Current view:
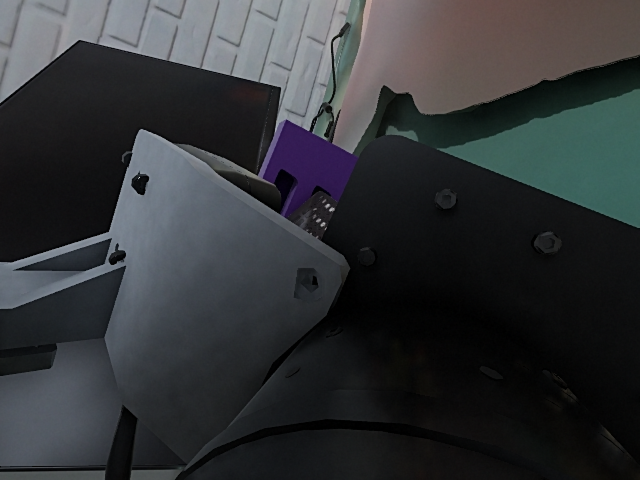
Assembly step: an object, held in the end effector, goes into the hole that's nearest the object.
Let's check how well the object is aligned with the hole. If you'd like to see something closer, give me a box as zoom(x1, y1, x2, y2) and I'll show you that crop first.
zoom(250, 160, 360, 270)
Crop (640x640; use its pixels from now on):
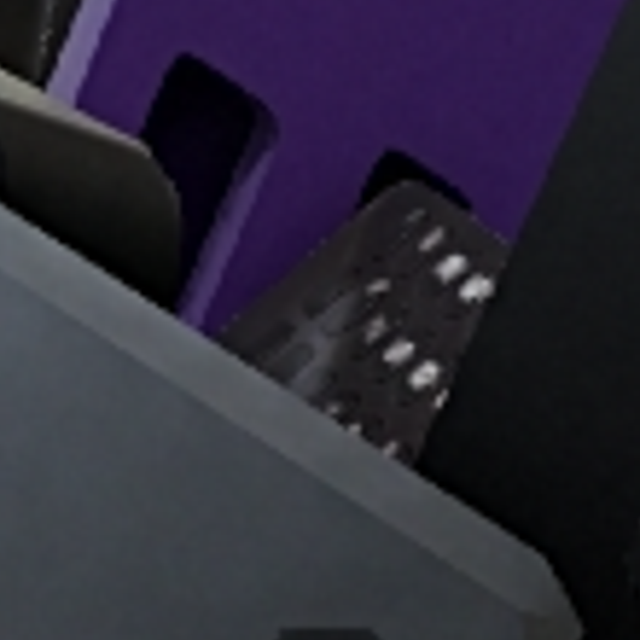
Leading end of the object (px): (328, 298)
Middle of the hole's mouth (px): (381, 296)
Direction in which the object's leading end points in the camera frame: [-0.40, -0.42, 0.82]
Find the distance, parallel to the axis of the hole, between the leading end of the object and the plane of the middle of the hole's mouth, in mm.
Hard to tell from this far: roughly 0 to 20 mm. A closer look would settle it.
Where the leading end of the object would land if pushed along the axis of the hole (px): (320, 291)
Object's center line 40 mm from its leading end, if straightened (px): (392, 356)
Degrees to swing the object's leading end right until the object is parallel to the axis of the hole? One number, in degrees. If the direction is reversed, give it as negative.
+8.0
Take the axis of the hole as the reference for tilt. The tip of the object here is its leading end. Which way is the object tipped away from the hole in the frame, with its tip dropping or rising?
rising
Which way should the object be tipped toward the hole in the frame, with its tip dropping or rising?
dropping
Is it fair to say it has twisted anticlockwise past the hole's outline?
No
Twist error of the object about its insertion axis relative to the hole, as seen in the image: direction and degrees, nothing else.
clockwise 27.5°
